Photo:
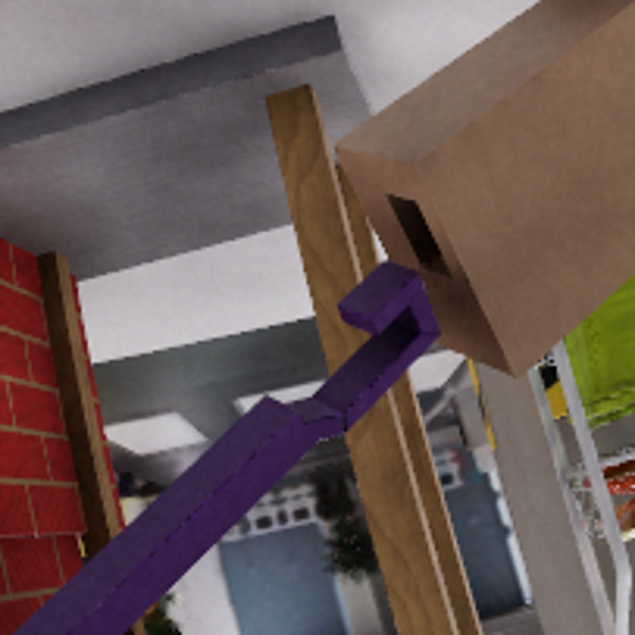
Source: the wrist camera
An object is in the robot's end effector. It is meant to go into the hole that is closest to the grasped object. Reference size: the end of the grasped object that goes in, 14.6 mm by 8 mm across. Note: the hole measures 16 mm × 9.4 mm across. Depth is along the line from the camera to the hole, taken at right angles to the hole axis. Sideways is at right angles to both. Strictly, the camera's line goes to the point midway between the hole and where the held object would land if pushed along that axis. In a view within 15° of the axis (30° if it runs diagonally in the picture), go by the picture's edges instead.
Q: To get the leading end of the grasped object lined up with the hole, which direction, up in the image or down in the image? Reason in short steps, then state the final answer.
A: Leading end at [413, 296], hole at [419, 236]
Gap along the axis ≈ 6.9 mm
Pushed straight in, it lands at [443, 272]
Its miss has a component of 43.6 px down in the image
Scale that way ≈ 5.93 px/mm
Offset = 43.6 / 5.93 = 7.4 mm
Answer: up
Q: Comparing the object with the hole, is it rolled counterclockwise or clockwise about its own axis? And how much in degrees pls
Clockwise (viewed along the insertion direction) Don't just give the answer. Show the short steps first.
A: Across its leading end, its midline runs from [396, 290] to [431, 303]
Matched to the hole, that would run from [398, 293] to [429, 299]
So it's rolled about 11° clockwise
Answer: 11° clockwise
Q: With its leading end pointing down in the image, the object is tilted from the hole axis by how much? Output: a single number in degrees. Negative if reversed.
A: -5
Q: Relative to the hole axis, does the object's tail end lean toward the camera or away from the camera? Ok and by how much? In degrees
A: 6° toward
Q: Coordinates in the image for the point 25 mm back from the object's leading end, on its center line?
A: [313, 396]
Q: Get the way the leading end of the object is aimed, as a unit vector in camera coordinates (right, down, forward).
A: [0.60, -0.55, 0.59]
